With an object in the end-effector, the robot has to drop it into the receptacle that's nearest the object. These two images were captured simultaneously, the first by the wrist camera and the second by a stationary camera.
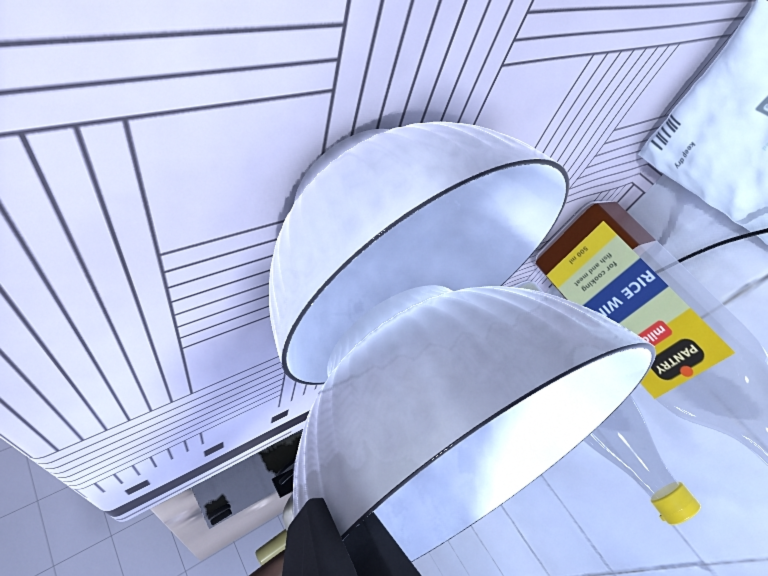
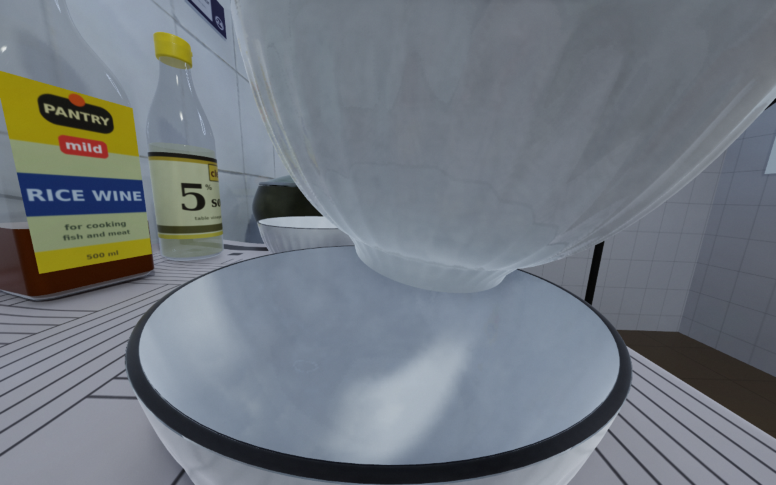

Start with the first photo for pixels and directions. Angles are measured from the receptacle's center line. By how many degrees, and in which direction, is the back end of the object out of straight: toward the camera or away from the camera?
11.9°, toward the camera

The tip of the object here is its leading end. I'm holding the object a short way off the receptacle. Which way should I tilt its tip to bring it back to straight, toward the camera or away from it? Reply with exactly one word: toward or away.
toward

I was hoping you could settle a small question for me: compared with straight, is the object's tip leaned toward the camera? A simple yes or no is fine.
No

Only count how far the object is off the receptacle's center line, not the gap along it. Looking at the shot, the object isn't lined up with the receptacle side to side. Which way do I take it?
Right

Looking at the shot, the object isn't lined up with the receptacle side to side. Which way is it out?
Left

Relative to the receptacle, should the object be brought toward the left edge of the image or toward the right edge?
It should be brought toward the right edge.

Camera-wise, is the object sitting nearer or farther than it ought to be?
farther
